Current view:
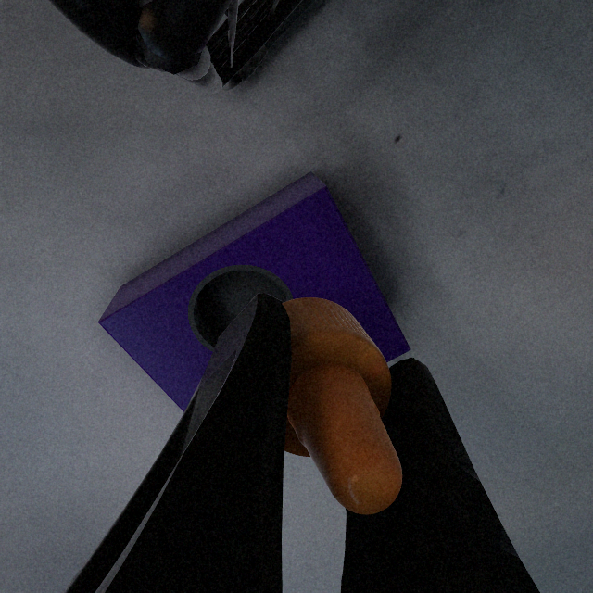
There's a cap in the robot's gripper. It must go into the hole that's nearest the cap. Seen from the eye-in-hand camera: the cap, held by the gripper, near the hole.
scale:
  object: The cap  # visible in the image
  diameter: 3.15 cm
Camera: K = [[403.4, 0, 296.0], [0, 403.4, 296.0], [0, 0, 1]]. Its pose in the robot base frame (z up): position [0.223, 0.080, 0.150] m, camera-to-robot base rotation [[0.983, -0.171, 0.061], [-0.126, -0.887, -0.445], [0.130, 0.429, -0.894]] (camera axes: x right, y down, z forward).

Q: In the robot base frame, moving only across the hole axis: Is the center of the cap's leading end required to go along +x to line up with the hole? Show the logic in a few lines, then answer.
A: Move right ≈ -15.8 mm, along [1.00, -0.04, 0.00]
Move to the far side ≈ 5.8 mm, along [-0.04, -1.00, 0.00]
x: -15.8 × 1.0 + 5.8 × -0.04 = -16.0 mm
Answer: No
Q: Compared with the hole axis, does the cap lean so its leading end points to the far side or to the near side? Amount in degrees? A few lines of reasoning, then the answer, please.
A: Leading end at [304, 355]
30 mm back along its center line: [342, 430]
If it were straight, that would be at [328, 447]
The difference has a component of 13.5 px to the near side
At about 4.05 px/mm, that's 13.5 / 4.05 = 3.3 mm
Its rear end leans asin(3.3 / 30) = 6° that way, so its leading end points to the far side
Answer: Far side, 6°
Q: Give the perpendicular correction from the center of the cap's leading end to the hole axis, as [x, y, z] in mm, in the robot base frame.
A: [-16.0, -5.2, 0.0]
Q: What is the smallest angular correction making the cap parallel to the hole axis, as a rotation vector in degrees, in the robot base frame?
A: [6, -6, 0]
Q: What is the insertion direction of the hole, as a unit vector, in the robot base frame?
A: [0.00, 0.00, -1.00]
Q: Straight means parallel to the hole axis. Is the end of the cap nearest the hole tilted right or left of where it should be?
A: left
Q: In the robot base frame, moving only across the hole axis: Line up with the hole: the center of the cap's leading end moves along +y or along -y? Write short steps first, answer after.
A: Move right ≈ -15.8 mm, along [1.00, -0.04, 0.00]
Move to the far side ≈ 5.8 mm, along [-0.04, -1.00, 0.00]
y: -15.8 × -0.04 + 5.8 × -1.0 = -5.2 mm
Answer: -y
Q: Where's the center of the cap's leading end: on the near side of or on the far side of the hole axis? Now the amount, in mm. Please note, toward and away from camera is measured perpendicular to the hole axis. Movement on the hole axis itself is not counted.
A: Near side, 5.8 mm
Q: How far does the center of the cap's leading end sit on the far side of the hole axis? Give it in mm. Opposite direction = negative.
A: -5.8
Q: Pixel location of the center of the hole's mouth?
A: [242, 314]
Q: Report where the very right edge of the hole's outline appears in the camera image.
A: [289, 308]
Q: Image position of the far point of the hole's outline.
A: [249, 354]
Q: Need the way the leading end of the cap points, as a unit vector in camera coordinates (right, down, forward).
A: [-0.21, -0.31, 0.93]
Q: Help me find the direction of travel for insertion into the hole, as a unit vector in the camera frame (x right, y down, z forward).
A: [-0.13, -0.43, 0.89]
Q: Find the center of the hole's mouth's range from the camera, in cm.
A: 13.7 cm
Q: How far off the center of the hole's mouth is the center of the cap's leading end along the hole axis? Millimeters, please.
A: 37.5 mm
